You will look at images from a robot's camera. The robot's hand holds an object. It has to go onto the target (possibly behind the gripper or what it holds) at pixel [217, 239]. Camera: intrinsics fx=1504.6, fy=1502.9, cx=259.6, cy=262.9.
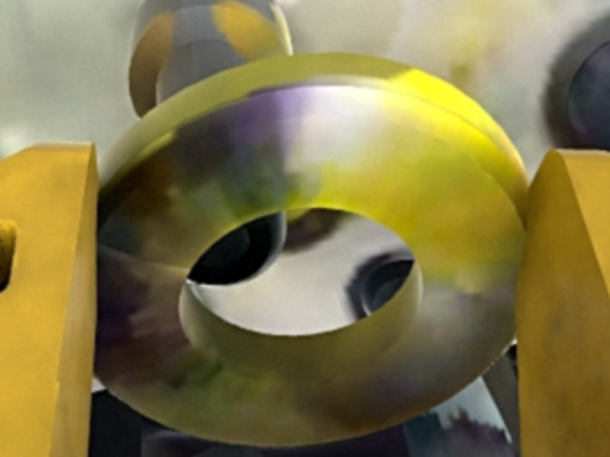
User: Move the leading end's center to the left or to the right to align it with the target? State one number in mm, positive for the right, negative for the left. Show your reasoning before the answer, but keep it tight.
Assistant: Leading end at [294, 248], target at [217, 239]
Gap along the axis ≈ 4.1 mm
Pushed straight on, it lands at [290, 216]
Its miss has a component of 74.5 px to the right
Scale that way ≈ 12.78 px/mm
Offset = 74.5 / 12.78 = 5.8 mm
Answer: -5.8
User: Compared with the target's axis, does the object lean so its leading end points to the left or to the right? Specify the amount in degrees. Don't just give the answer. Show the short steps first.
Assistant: Leading end at [294, 248]
10 mm back along its center line: [300, 342]
If it were straight, that would be at [302, 333]
The difference has a component of 2.2 px to the left
At about 14.16 px/mm, that's 2.2 / 14.16 = 0.2 mm
Its rear end leans asin(0.2 / 10) = 1° that way, so its leading end points to the right
Answer: Right, 1 deg
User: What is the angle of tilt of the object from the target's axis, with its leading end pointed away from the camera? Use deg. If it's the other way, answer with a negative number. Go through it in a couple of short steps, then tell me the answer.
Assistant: Leading end at [294, 248]
10 mm back along its center line: [300, 342]
If it were straight, that would be at [302, 333]
The difference has a component of 9.3 px further from the camera
At about 10.77 px/mm, that's 9.3 / 10.77 = 0.9 mm
Its rear end leans asin(0.9 / 10) = 5° that way, so its leading end points nearer to the camera
Answer: -5
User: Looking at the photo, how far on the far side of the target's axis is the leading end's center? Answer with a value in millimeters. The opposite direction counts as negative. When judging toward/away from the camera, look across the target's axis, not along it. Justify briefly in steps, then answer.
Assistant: Leading end at [294, 248], target at [217, 239]
Gap along the axis ≈ 4.1 mm
Pushed straight on, it lands at [290, 216]
Its miss has a component of 18.3 px nearer to the camera
Scale that way ≈ 10.3 px/mm
Offset = 18.3 / 10.3 = 1.8 mm
Answer: -1.8
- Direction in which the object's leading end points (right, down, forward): [-0.03, -0.68, 0.74]
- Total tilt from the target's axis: 5 deg
